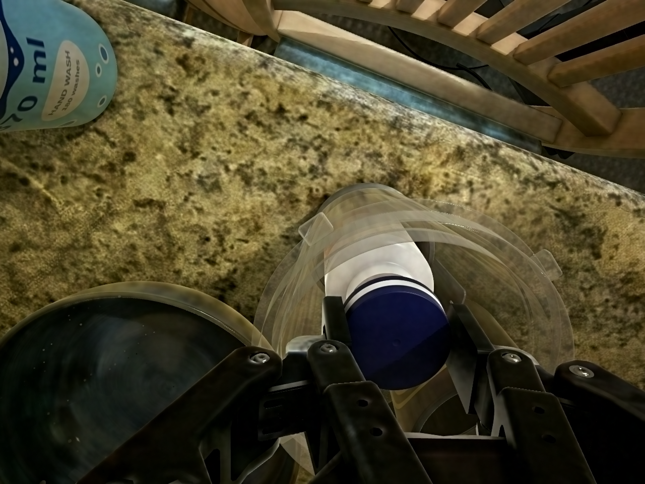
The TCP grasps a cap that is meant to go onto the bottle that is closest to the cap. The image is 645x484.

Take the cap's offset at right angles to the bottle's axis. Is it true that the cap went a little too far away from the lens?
No
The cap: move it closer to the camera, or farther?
Farther
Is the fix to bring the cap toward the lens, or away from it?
Away from the lens, 1.7 mm.
